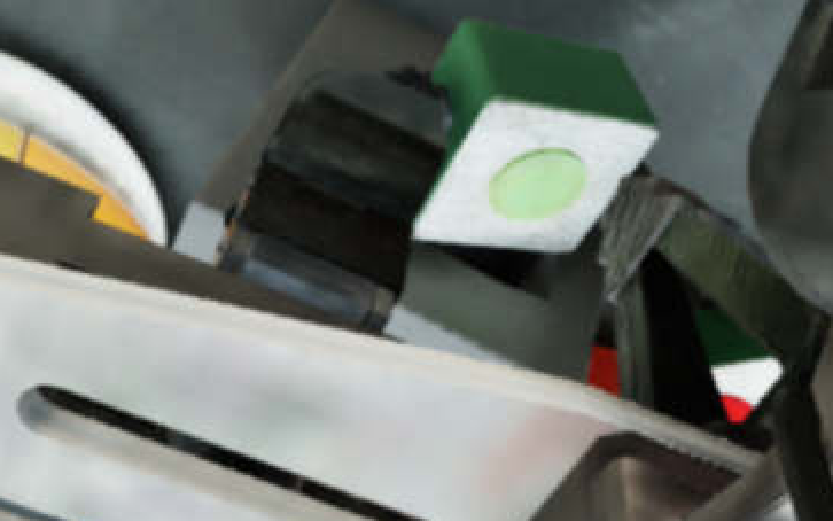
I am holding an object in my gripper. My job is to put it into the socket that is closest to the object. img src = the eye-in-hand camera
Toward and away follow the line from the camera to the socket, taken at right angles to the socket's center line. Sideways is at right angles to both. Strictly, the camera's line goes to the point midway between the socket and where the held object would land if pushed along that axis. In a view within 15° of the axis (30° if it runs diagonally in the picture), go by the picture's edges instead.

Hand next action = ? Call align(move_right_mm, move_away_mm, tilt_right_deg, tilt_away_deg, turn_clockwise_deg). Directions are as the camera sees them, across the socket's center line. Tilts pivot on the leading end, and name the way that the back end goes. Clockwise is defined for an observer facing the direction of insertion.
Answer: align(-0.2, 0.1, 0, -1, 30)
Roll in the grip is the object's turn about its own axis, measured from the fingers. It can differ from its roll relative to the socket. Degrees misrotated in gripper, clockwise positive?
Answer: -23°
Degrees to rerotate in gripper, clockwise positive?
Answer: +23°
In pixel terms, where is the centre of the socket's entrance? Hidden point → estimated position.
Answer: [470, 216]
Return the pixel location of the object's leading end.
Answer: [478, 206]
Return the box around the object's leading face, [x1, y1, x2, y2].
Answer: [384, 156, 571, 255]
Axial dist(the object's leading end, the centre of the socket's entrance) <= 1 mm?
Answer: no
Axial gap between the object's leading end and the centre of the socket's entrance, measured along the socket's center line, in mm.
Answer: 4 mm
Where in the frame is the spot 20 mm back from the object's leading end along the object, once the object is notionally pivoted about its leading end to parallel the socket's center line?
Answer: [521, 138]
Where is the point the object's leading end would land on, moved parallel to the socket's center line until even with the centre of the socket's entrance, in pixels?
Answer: [470, 217]
